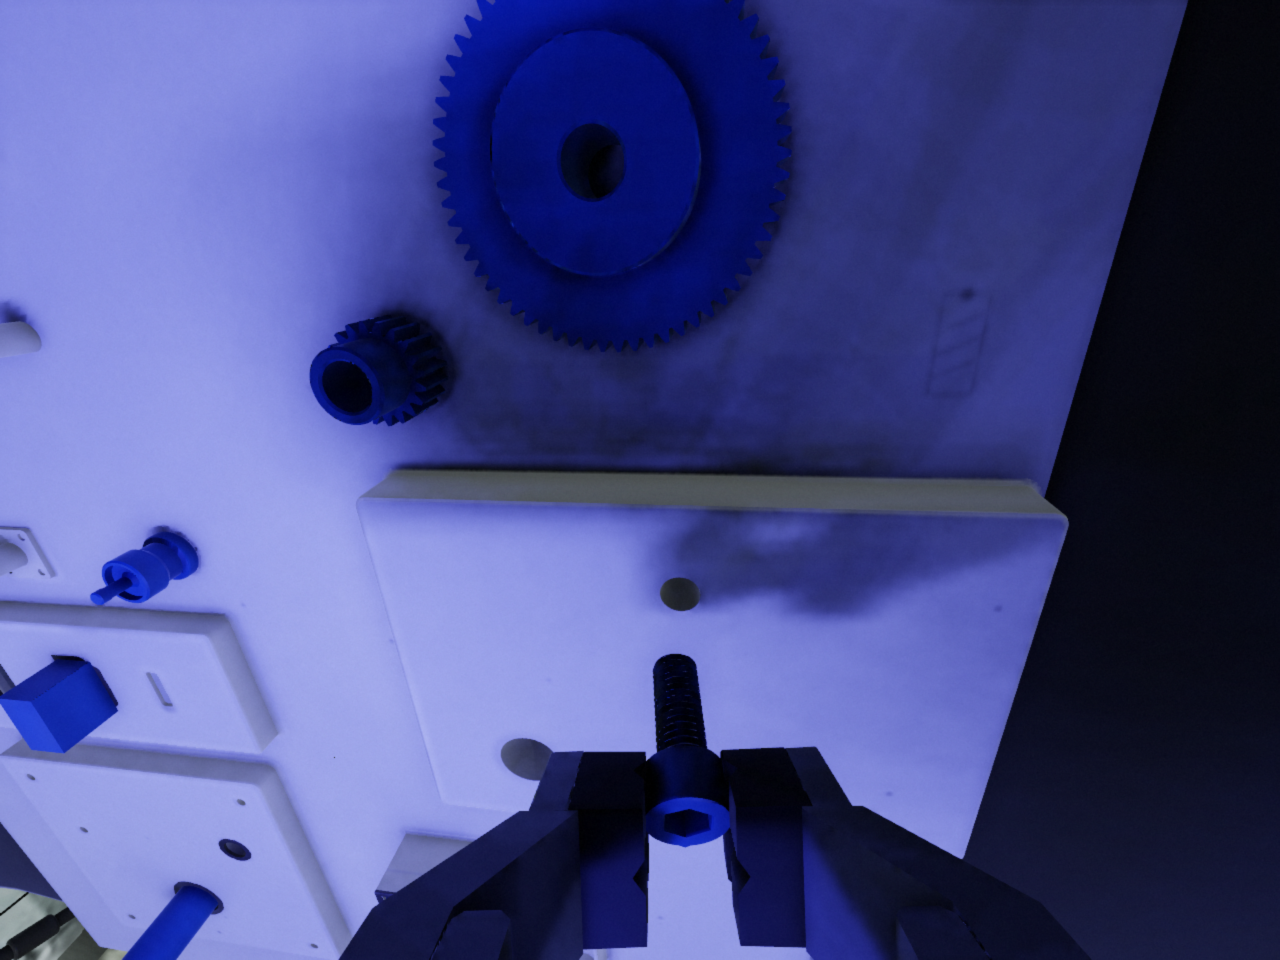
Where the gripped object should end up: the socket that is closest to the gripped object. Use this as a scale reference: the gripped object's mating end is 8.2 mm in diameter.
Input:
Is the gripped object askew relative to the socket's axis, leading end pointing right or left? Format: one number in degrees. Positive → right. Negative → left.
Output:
-9

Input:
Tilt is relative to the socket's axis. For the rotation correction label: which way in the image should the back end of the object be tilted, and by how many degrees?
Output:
Left, 9°

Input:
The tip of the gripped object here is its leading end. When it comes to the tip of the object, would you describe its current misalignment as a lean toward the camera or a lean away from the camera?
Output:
Toward

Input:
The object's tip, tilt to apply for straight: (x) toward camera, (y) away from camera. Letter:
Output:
y
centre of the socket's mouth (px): [680, 594]
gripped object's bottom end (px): [674, 666]
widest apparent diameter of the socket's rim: 40 px
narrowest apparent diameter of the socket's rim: 33 px
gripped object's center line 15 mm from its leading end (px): [680, 739]
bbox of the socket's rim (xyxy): [660, 578, 699, 611]
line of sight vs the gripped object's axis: 49°
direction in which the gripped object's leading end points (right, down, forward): [0.00, -0.50, 0.87]

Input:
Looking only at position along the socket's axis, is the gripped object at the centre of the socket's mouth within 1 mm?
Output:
no
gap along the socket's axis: 22.6 mm
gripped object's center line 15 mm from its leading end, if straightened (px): [667, 732]
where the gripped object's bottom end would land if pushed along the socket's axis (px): [682, 595]
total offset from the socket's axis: 0.6 mm
